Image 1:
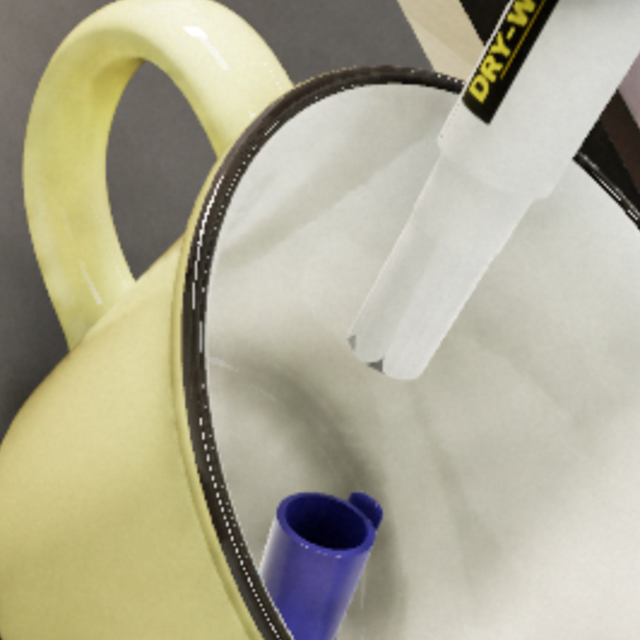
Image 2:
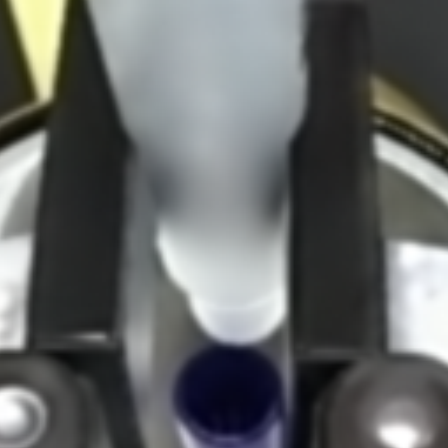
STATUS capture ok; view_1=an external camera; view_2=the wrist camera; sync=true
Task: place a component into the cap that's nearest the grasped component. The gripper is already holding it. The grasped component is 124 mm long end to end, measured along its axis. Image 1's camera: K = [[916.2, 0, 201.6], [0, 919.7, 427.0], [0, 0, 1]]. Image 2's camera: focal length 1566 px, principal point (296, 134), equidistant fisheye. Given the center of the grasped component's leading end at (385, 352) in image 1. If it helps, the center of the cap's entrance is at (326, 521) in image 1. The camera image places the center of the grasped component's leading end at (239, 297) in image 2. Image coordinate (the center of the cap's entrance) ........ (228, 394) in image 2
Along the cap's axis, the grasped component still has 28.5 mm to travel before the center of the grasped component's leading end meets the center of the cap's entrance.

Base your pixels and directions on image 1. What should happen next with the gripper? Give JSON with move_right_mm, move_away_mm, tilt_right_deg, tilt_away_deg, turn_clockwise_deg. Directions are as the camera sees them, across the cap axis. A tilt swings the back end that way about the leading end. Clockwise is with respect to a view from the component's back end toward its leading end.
{"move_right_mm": -0.2, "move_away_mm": -3.9, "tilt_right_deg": -10, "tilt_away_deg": 6, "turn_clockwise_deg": 0}

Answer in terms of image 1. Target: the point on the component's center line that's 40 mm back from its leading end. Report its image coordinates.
(538, 86)

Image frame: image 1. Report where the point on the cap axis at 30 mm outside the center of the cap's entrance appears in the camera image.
(383, 353)

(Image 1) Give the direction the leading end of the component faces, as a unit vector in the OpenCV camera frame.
[-0.32, 0.71, 0.62]

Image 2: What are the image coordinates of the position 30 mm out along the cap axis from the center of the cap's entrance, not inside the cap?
(212, 310)

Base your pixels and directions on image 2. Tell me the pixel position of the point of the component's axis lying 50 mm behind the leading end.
(223, 182)

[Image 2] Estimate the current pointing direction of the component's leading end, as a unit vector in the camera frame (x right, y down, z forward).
[-0.01, 0.32, 0.95]

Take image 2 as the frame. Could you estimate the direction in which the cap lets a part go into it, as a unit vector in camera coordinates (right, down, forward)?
[0.03, 0.50, 0.87]

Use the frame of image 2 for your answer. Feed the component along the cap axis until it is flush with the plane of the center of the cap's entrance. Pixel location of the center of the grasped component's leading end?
(251, 378)

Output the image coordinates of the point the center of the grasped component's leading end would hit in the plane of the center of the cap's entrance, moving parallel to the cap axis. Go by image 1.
(331, 508)
